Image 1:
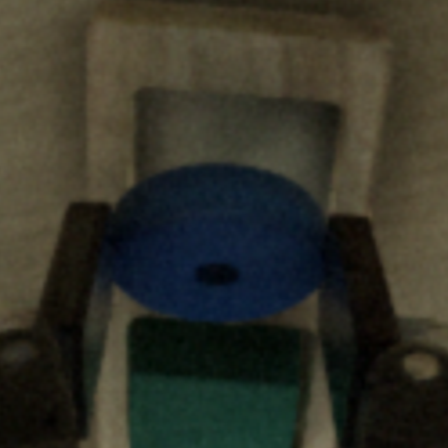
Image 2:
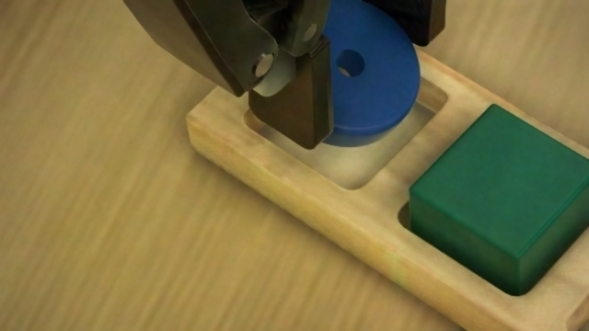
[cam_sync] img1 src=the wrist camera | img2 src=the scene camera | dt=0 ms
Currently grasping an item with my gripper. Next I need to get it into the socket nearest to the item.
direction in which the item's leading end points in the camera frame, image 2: [-0.30, 0.38, 0.88]
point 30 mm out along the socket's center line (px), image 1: (220, 282)
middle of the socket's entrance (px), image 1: (231, 190)
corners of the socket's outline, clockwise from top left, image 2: (236, 119), (336, 25), (453, 95), (354, 195)
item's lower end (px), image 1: (218, 223)
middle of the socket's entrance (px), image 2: (344, 107)
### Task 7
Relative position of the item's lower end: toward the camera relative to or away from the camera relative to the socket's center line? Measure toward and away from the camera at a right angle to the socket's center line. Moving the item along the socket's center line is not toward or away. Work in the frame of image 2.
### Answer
toward
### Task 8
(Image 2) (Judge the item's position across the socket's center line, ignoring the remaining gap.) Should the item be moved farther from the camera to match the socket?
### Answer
Yes
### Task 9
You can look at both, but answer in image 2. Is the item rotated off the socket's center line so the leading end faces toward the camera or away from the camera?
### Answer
away
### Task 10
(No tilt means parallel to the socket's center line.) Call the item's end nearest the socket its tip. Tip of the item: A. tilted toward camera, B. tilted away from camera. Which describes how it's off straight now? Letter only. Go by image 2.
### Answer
B
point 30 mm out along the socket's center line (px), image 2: (338, 31)
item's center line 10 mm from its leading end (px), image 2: (350, 63)
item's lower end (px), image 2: (337, 80)
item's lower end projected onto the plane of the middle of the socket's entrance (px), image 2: (340, 111)
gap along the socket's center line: 13 mm
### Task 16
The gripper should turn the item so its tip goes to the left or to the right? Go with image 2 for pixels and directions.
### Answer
So the tip goes to the right.
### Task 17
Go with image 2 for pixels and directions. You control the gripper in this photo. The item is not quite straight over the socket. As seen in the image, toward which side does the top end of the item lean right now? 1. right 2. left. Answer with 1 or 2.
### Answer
1
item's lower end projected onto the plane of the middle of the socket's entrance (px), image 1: (222, 188)
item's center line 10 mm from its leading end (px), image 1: (217, 273)
